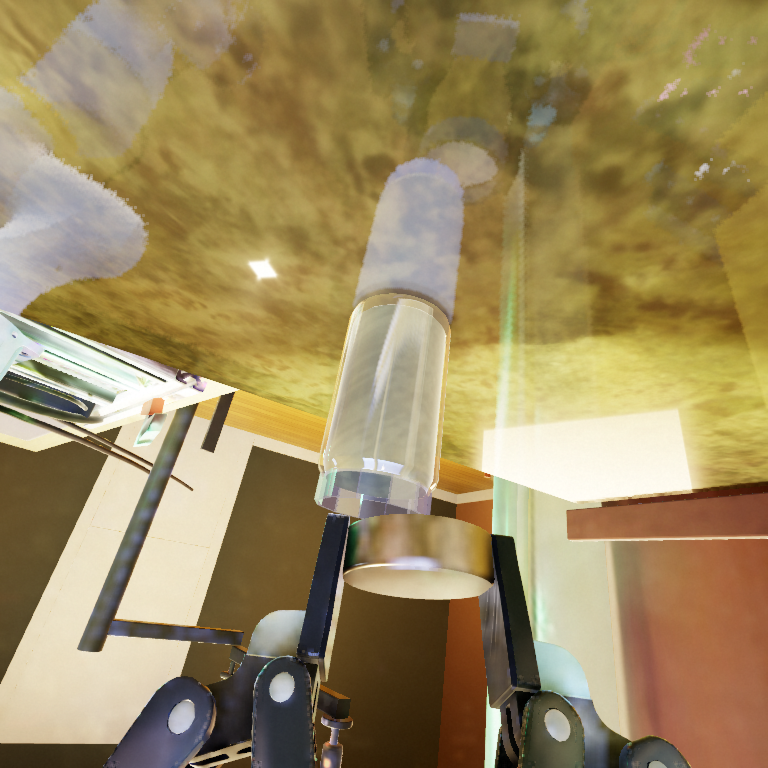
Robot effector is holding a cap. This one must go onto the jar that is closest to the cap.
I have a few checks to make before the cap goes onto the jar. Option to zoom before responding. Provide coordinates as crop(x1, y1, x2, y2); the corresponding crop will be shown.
crop(170, 300, 570, 700)
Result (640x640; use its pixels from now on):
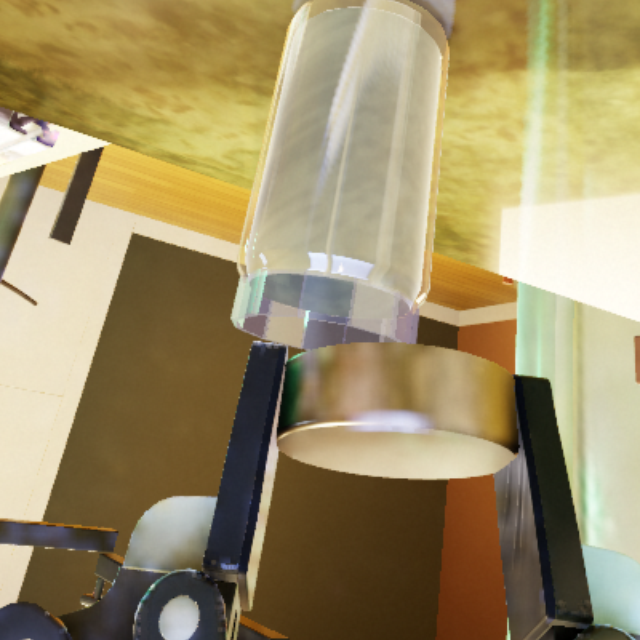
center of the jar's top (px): (322, 339)
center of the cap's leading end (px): (395, 383)
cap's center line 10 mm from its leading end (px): (394, 439)
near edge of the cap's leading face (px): (406, 341)
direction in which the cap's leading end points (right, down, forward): [0.07, -0.79, 0.61]
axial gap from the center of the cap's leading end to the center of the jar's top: 7.1 mm
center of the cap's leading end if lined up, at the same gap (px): (316, 374)
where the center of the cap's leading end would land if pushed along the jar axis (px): (399, 345)
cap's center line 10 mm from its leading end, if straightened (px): (389, 440)
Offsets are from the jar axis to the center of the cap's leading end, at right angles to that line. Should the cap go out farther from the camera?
Yes
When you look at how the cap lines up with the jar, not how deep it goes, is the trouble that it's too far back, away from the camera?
No
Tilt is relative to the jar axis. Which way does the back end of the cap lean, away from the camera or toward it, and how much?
Toward the camera, 10.8 degrees.
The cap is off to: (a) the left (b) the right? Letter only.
b
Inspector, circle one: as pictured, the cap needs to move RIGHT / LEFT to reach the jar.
Left
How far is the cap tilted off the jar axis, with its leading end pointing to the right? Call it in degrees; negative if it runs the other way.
-4.6
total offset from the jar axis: 17.5 mm
